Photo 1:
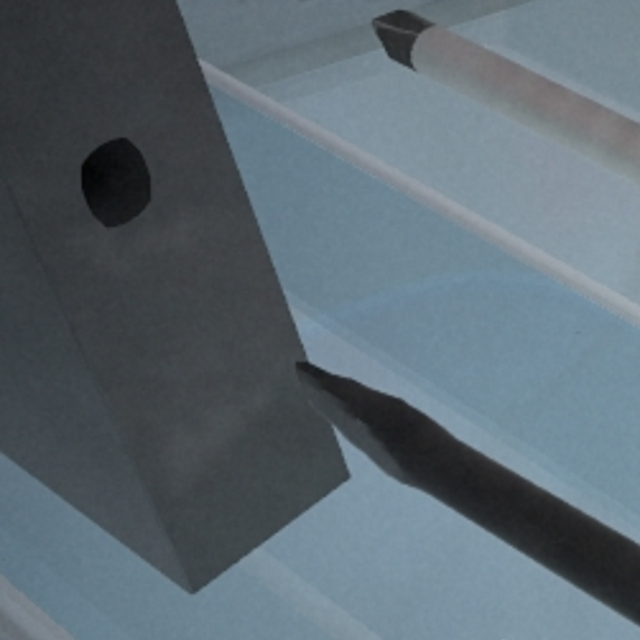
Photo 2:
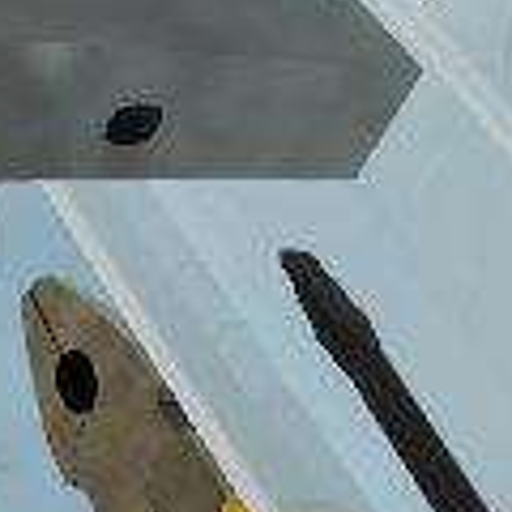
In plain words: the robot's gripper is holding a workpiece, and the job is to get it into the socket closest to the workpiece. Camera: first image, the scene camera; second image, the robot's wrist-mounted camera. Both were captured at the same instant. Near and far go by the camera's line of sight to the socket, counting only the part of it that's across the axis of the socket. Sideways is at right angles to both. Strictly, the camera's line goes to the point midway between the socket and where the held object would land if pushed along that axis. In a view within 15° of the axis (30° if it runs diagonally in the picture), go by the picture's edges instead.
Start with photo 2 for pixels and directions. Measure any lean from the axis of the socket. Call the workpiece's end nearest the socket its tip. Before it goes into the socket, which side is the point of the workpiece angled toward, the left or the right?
It's angled toward the right.

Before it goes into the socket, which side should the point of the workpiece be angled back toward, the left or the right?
It should be angled back toward the left.

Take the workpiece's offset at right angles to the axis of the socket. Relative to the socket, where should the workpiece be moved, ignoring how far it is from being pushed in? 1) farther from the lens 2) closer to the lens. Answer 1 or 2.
2

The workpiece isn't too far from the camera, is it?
Yes, it is.

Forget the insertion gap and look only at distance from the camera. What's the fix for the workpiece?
Move it toward the camera.

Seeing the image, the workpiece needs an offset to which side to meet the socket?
The left

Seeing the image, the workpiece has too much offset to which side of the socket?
The right

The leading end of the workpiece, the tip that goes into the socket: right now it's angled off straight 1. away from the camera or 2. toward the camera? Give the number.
1
